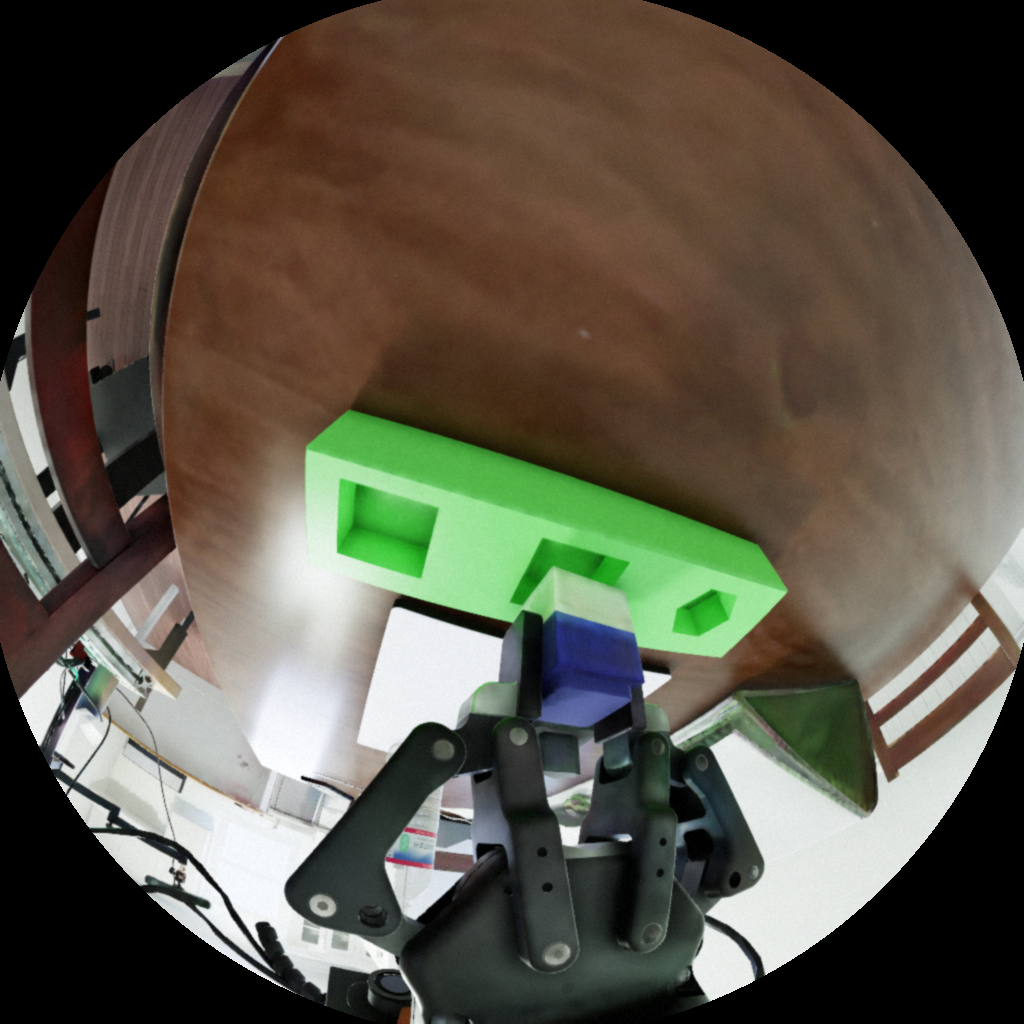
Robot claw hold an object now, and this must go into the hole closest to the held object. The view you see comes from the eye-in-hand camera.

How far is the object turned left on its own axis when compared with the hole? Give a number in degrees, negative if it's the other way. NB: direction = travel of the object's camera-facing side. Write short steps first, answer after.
Across its leading end, its midline runs from (531, 592) to (602, 614)
Matched to the hole, that would run from (529, 595) to (604, 612)
So it's rolled about 6° right
So: -6
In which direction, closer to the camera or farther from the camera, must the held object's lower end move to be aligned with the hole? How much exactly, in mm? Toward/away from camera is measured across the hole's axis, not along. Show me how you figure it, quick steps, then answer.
Leading end at (568, 604), hole at (568, 583)
Gap along the axis ≈ 3.0 mm
Pushed straight in, it lands at (567, 598)
Its miss has a component of 14.9 px farther from the camera
Scale that way ≈ 1.76 px/mm
Offset = 14.9 / 1.76 = 8.5 mm
So: 8.5 mm closer
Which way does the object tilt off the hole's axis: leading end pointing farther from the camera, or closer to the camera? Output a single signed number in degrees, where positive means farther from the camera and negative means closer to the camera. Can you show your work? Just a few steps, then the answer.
If it were straight, the object would be seen about 50° from end-on
It's seen about 51° from end-on
Its tail end leans 51 - 50 = 1° farther from the camera, so its leading end points closer to the camera
So: -1
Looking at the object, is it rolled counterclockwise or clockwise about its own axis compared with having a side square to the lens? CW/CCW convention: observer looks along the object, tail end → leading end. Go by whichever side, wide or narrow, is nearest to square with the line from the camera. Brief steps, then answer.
Across its leading end, its midline runs from (531, 592) to (602, 614)
Square to the camera, that would run from (527, 608) to (609, 600)
So it's rolled about 34° clockwise
So: Clockwise
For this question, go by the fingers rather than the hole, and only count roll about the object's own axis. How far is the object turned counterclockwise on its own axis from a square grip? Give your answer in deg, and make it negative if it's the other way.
-3
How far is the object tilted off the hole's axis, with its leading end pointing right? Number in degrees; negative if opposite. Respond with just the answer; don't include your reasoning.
1
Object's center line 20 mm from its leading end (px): (572, 648)
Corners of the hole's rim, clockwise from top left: (542, 537), (630, 562), (587, 619), (509, 602)
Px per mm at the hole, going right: 2.7
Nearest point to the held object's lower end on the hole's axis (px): (568, 589)
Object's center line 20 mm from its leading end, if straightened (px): (573, 647)
